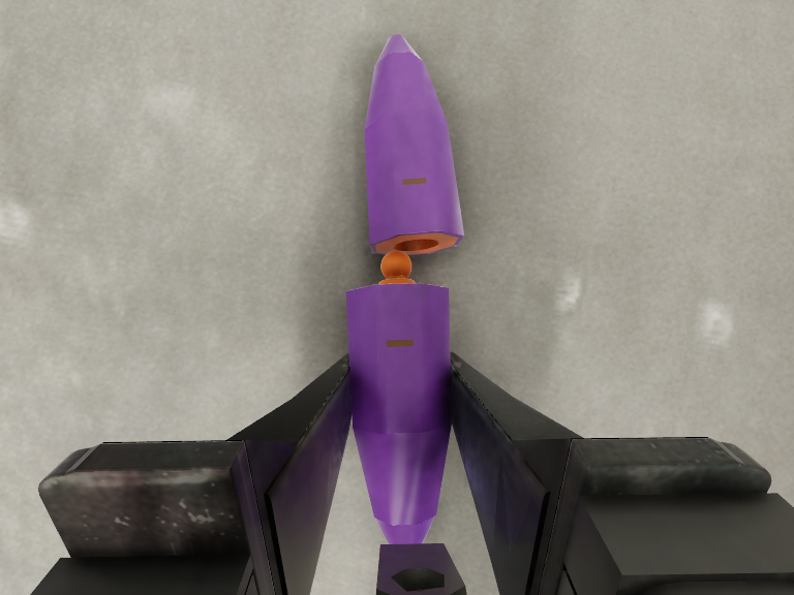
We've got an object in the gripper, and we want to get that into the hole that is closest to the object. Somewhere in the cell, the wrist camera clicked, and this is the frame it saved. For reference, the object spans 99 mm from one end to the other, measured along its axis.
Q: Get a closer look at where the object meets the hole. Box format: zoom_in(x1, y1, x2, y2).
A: zoom_in(330, 220, 470, 360)
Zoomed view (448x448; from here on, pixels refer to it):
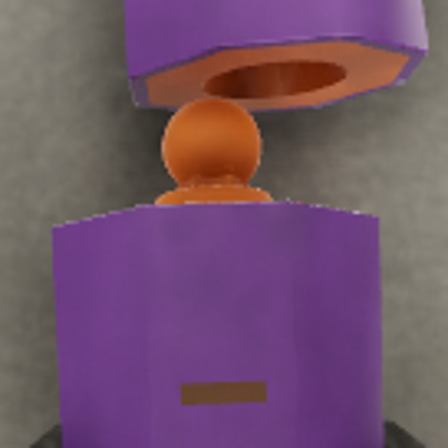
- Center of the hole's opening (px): (274, 79)
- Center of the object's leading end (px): (210, 99)
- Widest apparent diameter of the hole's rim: 140 px
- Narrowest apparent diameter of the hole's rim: 32 px
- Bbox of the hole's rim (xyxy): [205, 61, 344, 96]
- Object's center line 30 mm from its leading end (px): (219, 369)
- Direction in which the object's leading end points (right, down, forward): [-0.03, -0.99, 0.15]
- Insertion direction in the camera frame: [-0.09, -0.99, 0.09]
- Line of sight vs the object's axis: 74°
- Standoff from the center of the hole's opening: 0.3 cm
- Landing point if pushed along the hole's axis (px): (207, 70)
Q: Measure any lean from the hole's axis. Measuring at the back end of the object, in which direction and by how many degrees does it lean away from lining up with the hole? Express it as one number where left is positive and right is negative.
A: +3°
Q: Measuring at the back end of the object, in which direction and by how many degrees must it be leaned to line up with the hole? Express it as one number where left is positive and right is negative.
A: -3°
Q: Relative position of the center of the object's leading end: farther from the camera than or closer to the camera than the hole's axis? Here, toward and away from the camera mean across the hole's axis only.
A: Closer
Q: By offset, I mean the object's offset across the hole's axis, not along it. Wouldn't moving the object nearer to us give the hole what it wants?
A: No
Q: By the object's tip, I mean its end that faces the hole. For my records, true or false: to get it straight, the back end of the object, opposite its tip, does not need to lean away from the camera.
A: False
